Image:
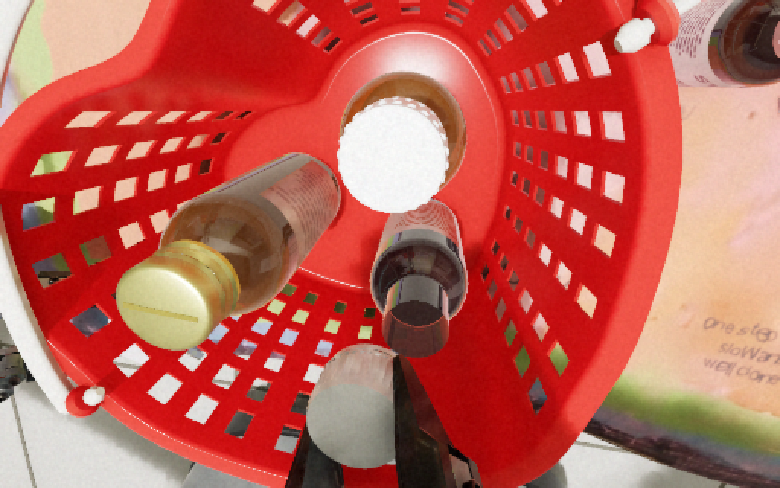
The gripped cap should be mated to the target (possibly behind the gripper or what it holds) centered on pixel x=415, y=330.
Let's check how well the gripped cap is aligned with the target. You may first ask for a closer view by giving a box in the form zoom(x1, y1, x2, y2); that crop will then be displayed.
zoom(250, 210, 510, 470)
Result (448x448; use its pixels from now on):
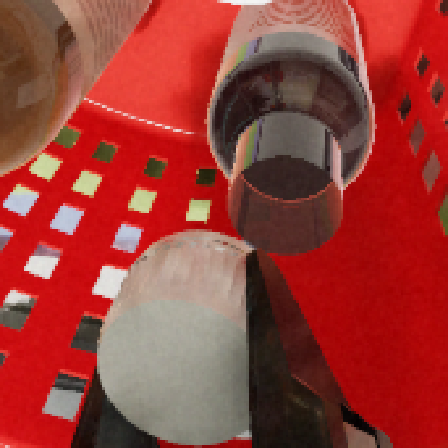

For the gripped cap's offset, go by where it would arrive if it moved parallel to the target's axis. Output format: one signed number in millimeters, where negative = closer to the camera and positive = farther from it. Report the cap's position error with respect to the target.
14.3

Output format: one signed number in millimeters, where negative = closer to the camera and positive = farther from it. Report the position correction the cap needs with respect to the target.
-14.3

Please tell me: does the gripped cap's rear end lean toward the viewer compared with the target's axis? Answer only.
Yes

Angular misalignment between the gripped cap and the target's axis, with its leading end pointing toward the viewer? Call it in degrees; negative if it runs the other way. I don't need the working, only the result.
-4.3
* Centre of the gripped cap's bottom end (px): (206, 298)
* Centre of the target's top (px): (284, 207)
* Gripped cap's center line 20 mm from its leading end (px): (183, 371)
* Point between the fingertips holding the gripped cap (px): (190, 288)
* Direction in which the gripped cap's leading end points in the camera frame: [0.16, -0.30, 0.94]
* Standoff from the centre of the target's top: 14.2 mm
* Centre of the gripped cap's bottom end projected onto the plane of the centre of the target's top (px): (215, 252)
